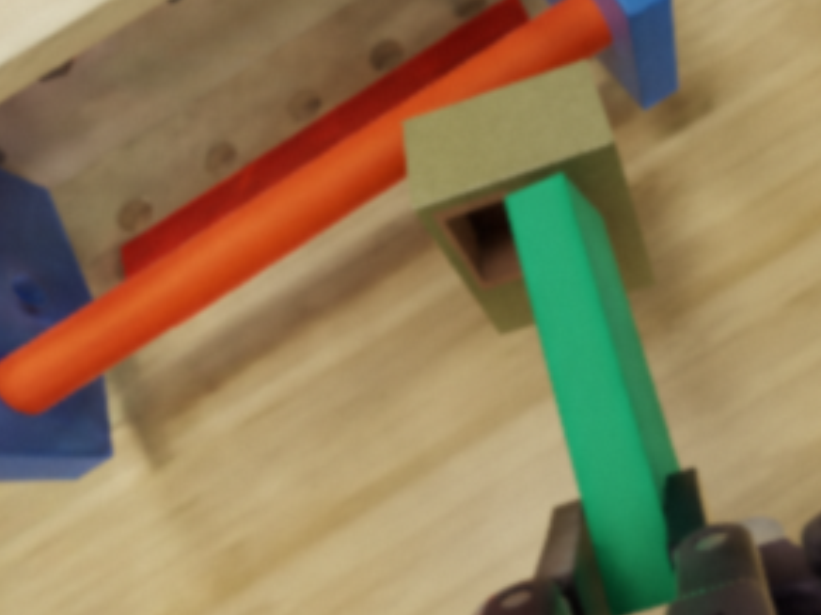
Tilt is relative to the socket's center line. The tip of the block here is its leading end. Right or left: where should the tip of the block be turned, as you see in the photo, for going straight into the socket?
right

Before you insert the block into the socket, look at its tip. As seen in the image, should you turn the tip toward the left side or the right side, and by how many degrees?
The right side, 2 degrees

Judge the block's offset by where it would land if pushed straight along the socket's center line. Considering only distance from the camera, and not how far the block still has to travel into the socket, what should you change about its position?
Move it farther from the camera

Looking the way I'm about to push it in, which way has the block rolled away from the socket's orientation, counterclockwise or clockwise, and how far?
Counterclockwise, 10°.

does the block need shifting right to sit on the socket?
no

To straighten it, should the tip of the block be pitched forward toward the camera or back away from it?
The tip should be pitched back away from the camera.

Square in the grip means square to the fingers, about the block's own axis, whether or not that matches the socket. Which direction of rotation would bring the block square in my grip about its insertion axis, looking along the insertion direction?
Clockwise
